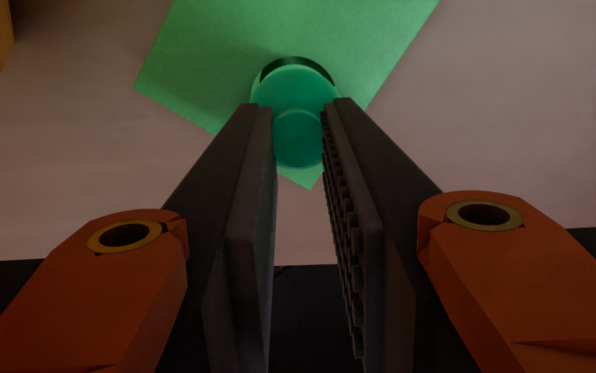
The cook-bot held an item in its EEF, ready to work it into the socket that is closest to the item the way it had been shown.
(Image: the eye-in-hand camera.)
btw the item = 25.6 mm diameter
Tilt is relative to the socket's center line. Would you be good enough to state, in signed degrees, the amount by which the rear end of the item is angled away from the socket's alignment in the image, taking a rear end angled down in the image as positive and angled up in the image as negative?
-1.6°
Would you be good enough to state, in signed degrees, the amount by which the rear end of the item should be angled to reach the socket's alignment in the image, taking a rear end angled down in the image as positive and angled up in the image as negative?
+1.6°
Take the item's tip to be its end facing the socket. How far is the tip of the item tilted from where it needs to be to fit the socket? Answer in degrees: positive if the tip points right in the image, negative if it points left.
-3.6°
